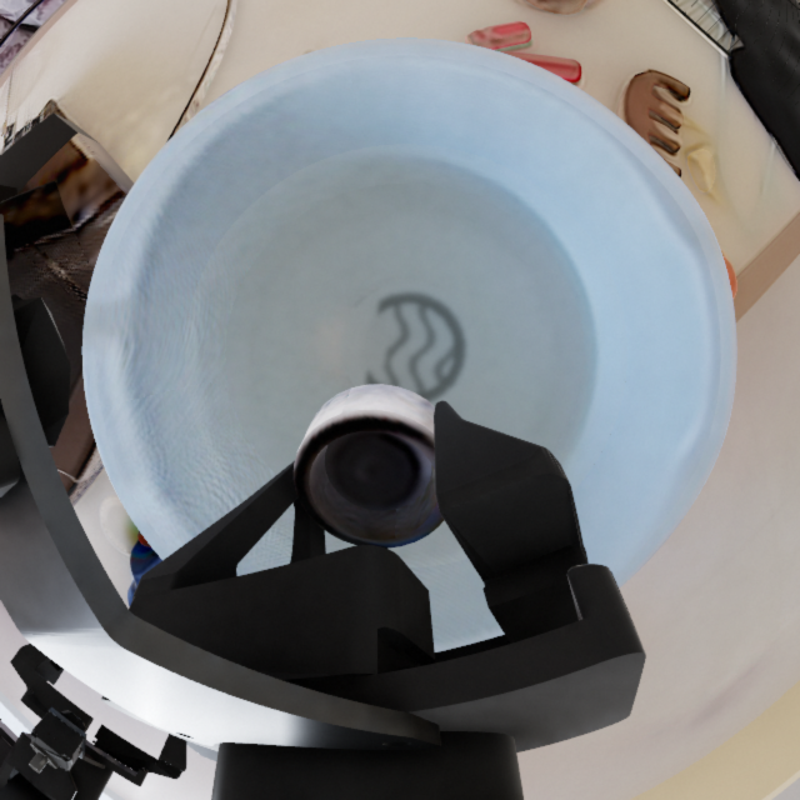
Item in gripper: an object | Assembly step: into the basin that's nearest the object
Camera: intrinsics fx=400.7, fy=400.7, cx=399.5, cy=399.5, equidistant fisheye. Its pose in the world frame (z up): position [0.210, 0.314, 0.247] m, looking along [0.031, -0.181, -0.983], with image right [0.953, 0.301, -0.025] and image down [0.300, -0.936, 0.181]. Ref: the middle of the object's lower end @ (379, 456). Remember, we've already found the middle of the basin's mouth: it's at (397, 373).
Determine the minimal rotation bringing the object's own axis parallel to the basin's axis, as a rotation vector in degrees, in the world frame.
[-11, -2, 0]

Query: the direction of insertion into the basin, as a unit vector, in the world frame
[0.00, 0.00, -1.00]

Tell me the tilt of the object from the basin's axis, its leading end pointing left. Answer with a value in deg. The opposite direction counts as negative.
-2

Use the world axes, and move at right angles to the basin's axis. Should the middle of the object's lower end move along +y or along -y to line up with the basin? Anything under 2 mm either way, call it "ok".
+y

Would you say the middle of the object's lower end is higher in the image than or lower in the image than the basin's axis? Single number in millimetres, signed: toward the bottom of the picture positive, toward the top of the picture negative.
30

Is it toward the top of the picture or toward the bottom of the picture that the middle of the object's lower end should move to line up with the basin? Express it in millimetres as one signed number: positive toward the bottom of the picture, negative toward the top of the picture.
-30

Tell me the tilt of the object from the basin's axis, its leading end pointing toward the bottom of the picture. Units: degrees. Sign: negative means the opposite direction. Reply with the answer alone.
-11

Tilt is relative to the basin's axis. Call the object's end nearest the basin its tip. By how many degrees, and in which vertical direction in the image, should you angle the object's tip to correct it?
11° down

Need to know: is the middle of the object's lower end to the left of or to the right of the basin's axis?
left

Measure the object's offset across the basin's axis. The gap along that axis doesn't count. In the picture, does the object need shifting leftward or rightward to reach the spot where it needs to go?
It needs shifting rightward.

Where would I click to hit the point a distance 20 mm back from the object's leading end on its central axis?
(373, 486)

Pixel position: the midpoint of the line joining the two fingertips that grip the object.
(373, 445)

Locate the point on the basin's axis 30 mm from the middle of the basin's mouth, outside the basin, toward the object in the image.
(393, 384)

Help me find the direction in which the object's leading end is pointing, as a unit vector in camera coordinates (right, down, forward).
[0.05, -0.36, 0.93]

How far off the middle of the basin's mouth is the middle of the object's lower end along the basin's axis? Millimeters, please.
Hard to tell when looking along the axis: roughly 0 to 13 mm. A side view would settle it.

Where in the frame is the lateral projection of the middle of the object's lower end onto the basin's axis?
(396, 375)

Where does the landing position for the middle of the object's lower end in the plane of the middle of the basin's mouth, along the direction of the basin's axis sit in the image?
(381, 451)
